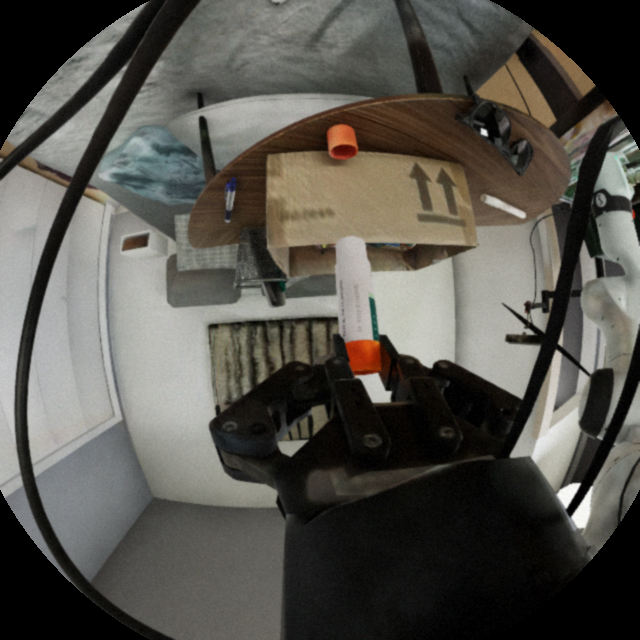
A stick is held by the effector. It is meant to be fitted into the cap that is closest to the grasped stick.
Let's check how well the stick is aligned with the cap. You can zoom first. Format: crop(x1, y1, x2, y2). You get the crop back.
crop(110, 80, 450, 420)
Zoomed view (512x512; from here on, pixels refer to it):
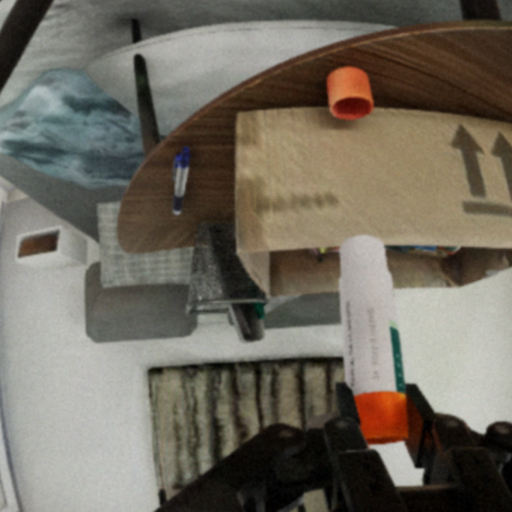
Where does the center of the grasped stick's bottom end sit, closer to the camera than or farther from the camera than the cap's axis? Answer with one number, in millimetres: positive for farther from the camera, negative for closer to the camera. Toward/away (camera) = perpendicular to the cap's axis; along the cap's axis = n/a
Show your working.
Leading end at (361, 249), cap at (351, 108)
Gap along the axis ≈ 92.4 mm
Pushed straight in, it lands at (344, 105)
Its miss has a component of 3.8 px closer to the camera
Scale that way ≈ 0.92 px/mm
Offset = 3.8 / 0.92 = 4.1 mm
Final answer: -4.1
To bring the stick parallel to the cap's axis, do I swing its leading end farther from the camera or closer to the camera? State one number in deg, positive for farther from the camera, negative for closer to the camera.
-22
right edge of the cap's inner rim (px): (371, 106)
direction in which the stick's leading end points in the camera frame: [-0.03, -0.94, 0.34]
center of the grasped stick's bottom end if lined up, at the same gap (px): (369, 250)
